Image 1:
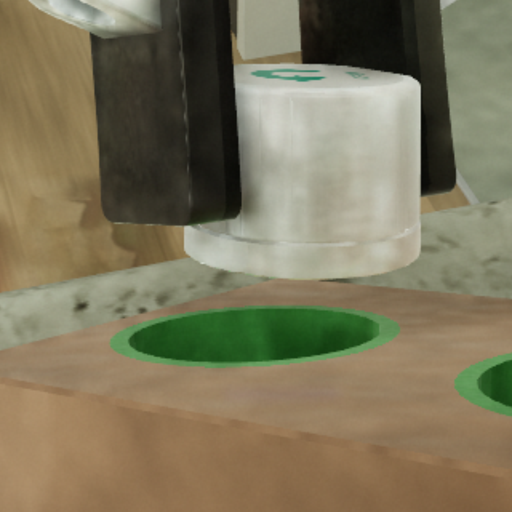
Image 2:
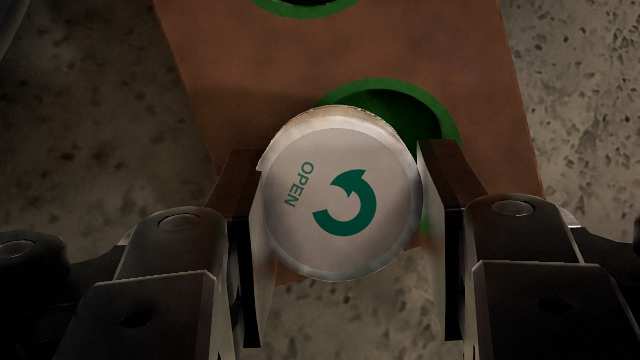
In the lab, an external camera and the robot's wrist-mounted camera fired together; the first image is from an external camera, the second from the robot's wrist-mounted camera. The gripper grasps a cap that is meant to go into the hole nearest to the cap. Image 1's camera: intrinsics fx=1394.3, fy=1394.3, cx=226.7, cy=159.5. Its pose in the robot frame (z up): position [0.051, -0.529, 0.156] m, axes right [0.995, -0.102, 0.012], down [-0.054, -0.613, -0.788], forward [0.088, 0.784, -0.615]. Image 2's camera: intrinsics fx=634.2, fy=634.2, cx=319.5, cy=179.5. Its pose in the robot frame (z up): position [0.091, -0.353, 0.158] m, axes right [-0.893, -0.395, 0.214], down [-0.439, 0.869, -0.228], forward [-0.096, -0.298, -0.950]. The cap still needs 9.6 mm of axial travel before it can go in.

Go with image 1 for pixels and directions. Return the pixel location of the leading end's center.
(301, 249)

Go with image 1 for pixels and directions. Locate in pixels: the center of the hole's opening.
(254, 333)

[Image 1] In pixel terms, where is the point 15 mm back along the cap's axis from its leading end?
(304, 136)

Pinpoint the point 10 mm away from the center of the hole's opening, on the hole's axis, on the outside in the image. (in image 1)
(251, 255)

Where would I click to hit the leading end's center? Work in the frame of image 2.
(336, 177)

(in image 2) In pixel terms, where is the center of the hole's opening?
(377, 159)

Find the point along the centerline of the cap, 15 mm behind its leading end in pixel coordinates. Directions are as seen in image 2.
(335, 191)

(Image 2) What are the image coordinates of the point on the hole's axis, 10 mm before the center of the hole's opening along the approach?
(379, 172)

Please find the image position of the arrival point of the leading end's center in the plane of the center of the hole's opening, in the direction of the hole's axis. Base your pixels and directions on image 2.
(337, 165)

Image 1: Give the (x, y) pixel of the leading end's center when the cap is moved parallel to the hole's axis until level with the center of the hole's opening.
(304, 321)

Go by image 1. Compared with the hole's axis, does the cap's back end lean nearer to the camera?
Yes

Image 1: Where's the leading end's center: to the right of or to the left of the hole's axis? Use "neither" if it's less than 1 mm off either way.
Right

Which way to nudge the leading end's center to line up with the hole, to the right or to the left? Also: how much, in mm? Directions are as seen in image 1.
Left, 6 mm

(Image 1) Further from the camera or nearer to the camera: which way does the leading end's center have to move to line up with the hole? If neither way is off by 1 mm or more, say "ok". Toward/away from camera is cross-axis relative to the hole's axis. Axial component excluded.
Nearer

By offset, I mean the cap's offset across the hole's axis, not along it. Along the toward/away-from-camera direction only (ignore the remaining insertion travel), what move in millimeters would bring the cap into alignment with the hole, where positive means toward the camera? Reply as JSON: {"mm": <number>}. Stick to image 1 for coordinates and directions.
{"mm": 6}

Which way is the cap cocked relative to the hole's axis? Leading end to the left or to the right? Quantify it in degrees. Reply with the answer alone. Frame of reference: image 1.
Left, 4 deg

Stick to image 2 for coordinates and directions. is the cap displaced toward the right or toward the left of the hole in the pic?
toward the left
